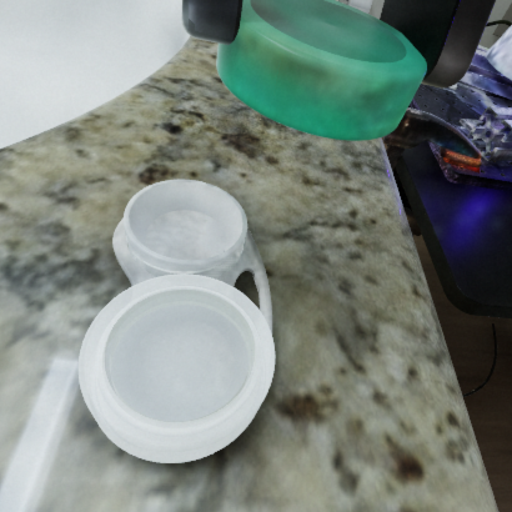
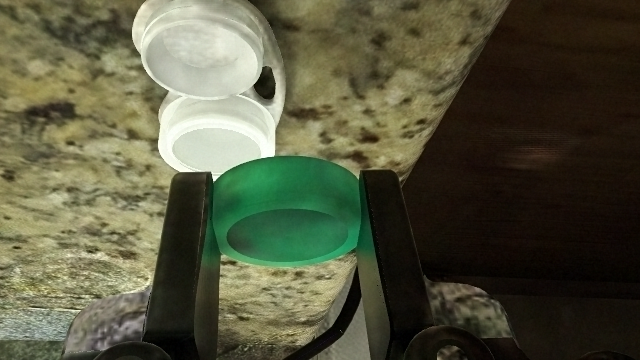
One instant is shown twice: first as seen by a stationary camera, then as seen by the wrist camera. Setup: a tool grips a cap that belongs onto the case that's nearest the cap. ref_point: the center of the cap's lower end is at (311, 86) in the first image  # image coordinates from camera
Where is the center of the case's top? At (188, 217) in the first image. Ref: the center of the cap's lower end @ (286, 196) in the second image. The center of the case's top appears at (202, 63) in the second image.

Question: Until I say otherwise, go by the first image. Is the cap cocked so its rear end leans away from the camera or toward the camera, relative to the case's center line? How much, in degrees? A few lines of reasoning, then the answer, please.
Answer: Leading end at (311, 86)
10 mm back along its center line: (332, 16)
If it were straight, that would be at (331, 16)
The difference has a component of 0.3 px away from the camera
At about 2.37 px/mm, that's 0.3 / 2.37 = 0.1 mm
Its rear end leans asin(0.1 / 10) = 1° that way, so its leading end points toward the camera
=> Away, 1°

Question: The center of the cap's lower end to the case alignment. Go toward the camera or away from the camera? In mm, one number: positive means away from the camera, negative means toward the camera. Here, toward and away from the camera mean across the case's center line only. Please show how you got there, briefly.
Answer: The first image: leading end at (311, 86), case at (188, 217)
The second image: leading end at (286, 196), case at (202, 63)
Let g be the gap along the axis, d the offset away from the first image's camera, and s the offset to the right in the first image
s ≈ 18.8 mm
In the first image it looks 22.4 mm out along the axis: 0.72 g + 0.69 d - 0.11 s = 22.4
In the second image it looks 24.2 mm out along the axis: 0.76 g - 0.65 d - 0.01 s = 24.2
Solving: g = 33.0 mm, d = 1.0 mm
=> -1.0
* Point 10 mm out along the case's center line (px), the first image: (189, 181)
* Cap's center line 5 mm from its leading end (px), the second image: (287, 218)
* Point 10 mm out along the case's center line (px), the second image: (199, 99)
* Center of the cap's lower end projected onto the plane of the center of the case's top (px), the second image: (286, 69)
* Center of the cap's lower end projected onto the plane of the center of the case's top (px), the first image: (270, 228)
